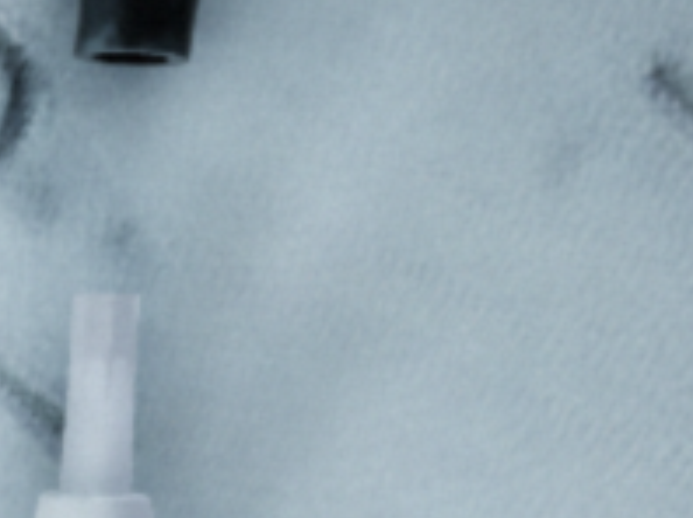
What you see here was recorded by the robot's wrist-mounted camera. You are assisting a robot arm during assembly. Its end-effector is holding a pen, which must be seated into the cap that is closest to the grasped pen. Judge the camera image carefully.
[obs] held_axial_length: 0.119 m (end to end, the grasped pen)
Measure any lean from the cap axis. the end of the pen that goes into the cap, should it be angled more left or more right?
right

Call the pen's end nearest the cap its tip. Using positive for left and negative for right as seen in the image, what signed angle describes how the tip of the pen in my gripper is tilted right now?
4.2°

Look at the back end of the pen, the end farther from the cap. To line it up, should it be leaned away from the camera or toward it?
Away

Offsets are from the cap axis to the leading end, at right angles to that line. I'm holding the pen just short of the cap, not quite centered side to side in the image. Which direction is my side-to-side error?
Rightward.

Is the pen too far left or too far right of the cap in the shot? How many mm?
Right, 1 mm
